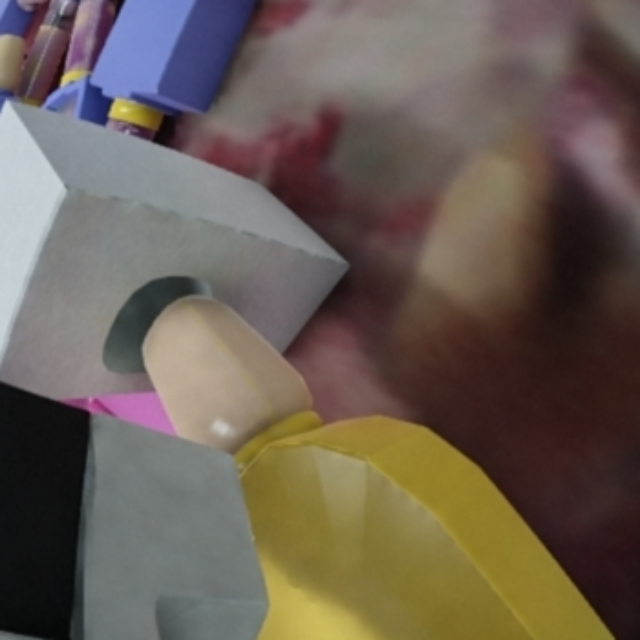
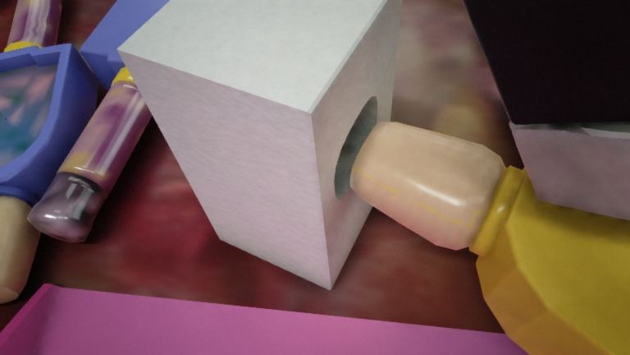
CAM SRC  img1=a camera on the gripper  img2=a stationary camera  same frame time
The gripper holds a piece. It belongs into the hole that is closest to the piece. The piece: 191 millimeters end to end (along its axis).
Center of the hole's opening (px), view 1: (157, 327)
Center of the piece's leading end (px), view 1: (177, 324)
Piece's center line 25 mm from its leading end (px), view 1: (237, 408)
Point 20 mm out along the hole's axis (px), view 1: (203, 391)
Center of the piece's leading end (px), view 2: (362, 153)
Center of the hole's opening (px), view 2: (357, 148)
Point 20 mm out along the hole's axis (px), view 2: (429, 173)
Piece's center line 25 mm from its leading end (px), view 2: (448, 190)
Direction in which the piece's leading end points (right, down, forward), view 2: [-0.86, -0.40, 0.30]
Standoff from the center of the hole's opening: 1 mm
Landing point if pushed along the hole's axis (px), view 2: (359, 152)
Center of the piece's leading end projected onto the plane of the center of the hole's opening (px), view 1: (175, 321)

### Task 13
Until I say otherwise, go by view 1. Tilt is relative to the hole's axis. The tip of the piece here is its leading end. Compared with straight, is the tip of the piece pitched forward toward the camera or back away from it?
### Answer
The tip is pitched forward toward the camera.

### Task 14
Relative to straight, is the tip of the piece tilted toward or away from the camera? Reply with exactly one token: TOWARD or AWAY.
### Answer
TOWARD

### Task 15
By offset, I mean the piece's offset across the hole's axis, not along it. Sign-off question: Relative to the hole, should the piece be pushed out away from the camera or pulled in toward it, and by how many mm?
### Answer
In toward the camera, 2 mm
